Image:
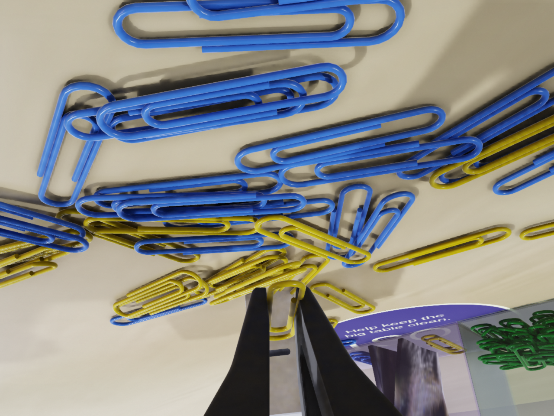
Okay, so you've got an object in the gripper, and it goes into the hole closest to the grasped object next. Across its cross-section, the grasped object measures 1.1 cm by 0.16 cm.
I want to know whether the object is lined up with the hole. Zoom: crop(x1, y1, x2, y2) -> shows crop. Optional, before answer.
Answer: crop(230, 290, 350, 410)
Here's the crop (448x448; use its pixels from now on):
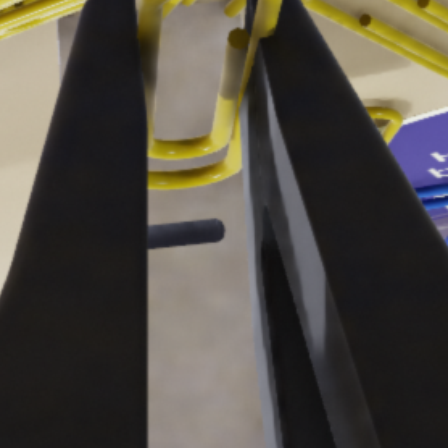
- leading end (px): (176,181)
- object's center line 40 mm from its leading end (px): (195,27)
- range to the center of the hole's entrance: 20.9 cm
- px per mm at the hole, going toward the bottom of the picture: 9.7
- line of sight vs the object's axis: 15°
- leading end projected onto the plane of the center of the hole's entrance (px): (197,280)
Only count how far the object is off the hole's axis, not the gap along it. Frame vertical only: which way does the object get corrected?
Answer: Toward the top
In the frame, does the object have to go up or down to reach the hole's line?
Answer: It has to go up in the frame.
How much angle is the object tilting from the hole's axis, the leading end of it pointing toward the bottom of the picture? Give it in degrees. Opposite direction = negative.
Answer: 0
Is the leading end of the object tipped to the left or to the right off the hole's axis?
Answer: left
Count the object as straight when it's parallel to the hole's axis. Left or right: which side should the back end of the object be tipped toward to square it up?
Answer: Left
